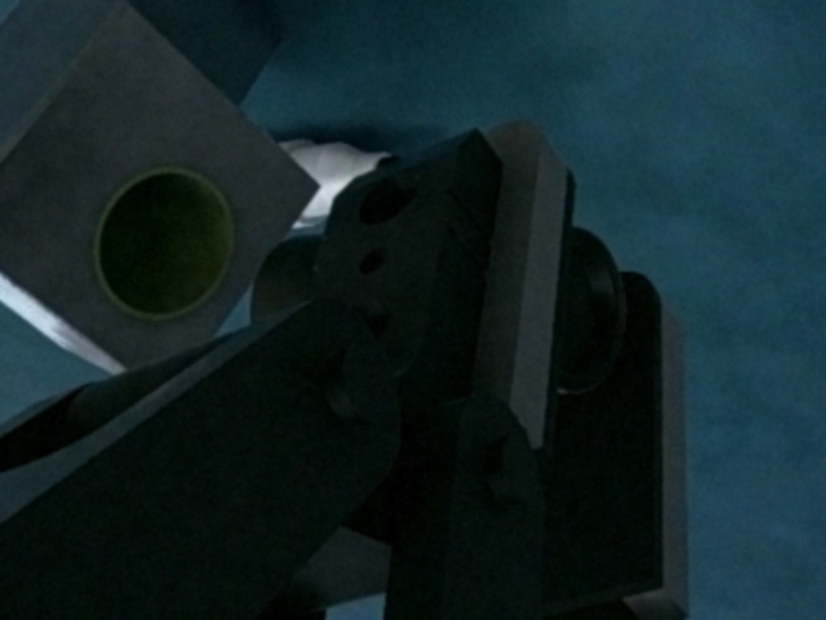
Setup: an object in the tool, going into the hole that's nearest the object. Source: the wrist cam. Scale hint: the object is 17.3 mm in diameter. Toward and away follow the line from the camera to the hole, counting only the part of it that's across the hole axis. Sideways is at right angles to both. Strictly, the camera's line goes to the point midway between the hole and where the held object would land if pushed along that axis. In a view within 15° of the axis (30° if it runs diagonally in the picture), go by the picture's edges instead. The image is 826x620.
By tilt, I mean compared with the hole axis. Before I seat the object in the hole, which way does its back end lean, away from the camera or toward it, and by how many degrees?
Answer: Away from the camera, by 6 degrees.

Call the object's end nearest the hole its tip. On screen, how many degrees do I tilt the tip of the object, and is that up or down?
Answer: 13°, up

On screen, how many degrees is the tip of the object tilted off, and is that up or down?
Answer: 13°, down

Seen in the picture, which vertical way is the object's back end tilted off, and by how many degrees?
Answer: Up, 13°

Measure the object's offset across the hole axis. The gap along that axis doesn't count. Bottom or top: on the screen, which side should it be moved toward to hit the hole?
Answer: top

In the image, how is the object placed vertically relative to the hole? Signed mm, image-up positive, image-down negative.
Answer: -2.0 mm

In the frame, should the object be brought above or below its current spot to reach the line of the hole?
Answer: Above
